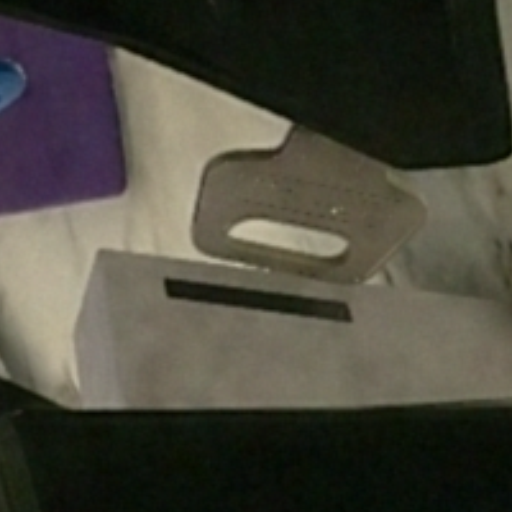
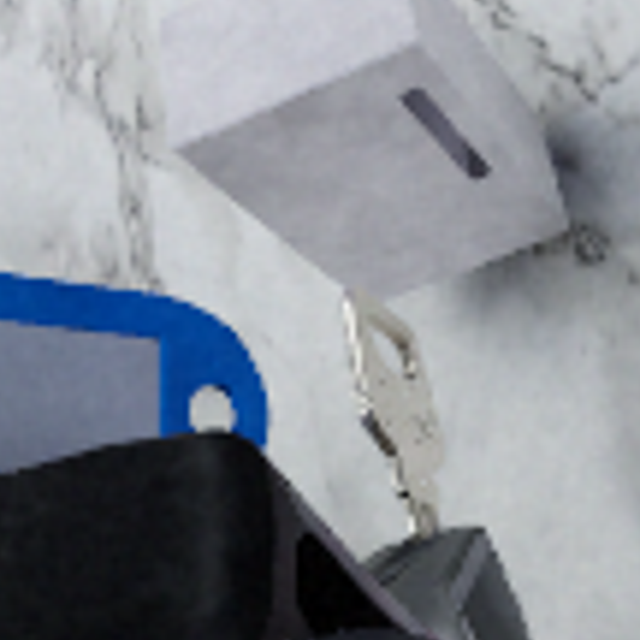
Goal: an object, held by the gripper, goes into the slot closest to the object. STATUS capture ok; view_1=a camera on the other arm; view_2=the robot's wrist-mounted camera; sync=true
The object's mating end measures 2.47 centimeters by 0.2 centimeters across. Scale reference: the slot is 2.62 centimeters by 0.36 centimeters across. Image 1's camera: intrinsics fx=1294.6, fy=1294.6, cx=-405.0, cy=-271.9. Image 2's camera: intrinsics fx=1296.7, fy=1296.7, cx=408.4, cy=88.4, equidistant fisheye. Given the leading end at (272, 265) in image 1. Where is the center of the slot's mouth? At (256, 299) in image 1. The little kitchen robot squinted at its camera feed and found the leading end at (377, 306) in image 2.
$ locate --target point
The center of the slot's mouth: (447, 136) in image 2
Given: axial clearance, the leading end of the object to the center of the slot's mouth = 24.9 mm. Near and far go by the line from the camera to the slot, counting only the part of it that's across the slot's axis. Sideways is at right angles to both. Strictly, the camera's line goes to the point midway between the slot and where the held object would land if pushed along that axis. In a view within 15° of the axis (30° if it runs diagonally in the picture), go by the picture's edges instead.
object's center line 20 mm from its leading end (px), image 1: (326, 170)
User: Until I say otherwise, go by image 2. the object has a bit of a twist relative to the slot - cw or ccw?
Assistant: cw
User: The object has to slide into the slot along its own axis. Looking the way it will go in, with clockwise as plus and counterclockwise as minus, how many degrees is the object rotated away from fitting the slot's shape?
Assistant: +2.7°
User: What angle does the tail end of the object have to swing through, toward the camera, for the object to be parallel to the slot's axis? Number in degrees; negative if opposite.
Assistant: 4.1
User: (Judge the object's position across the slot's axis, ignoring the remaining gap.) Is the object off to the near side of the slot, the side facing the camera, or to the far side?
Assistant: near
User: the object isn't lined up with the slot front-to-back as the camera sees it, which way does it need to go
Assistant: back, away from the camera
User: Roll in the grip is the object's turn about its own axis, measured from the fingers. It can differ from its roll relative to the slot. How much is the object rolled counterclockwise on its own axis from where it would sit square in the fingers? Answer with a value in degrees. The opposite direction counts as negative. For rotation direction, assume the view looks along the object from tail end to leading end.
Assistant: 1.4
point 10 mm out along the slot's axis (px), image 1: (273, 259)
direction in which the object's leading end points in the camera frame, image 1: [-0.04, 0.82, 0.57]
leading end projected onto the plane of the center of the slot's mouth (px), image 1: (227, 372)
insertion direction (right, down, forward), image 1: [0.03, 0.84, 0.55]
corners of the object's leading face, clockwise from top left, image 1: (188, 241), (354, 277), (358, 291), (190, 254)
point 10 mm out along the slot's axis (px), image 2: (462, 196)
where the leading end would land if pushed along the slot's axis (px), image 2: (347, 148)
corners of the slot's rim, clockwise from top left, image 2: (396, 96), (420, 85), (493, 172), (471, 181)
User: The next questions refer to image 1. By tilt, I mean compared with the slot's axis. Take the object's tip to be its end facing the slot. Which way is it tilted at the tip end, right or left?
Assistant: left
